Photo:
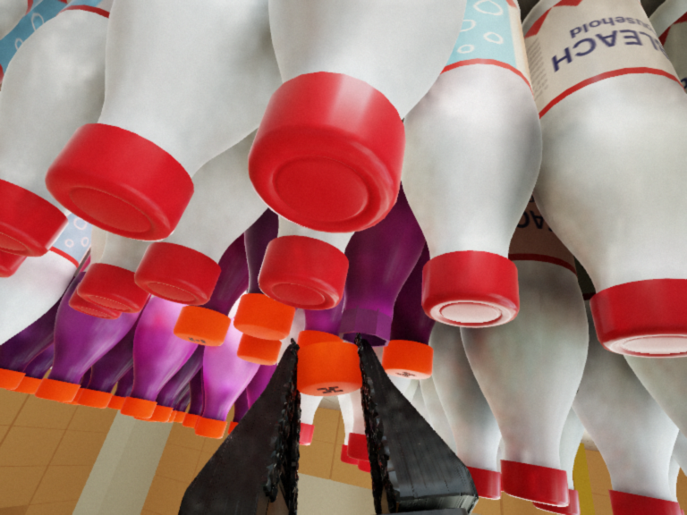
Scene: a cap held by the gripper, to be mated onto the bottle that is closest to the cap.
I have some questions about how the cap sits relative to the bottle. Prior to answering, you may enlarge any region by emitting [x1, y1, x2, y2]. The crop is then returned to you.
[210, 240, 410, 440]
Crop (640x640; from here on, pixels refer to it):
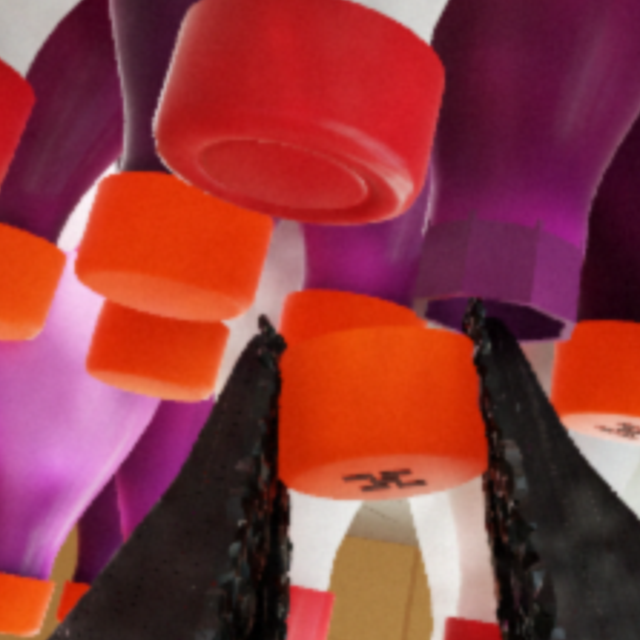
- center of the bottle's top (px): (493, 320)
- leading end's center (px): (379, 363)
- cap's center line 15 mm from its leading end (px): (385, 472)
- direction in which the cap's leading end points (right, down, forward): [-0.07, -0.83, 0.56]
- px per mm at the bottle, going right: 6.9
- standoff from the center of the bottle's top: 0.0088 m
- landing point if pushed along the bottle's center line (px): (390, 303)
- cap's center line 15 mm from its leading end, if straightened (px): (359, 473)
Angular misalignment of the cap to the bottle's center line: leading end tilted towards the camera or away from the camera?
away
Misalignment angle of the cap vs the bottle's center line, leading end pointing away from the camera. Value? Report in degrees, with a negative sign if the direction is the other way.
6
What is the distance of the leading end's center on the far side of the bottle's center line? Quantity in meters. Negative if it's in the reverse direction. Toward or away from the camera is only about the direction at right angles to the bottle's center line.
0.0005
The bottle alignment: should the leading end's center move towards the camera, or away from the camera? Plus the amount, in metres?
towards, 0.0005 m
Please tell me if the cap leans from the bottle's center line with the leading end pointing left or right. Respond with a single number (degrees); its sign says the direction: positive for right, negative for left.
-13
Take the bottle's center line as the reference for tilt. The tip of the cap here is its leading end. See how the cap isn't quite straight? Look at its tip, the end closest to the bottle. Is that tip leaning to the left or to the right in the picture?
Left
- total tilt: 14°
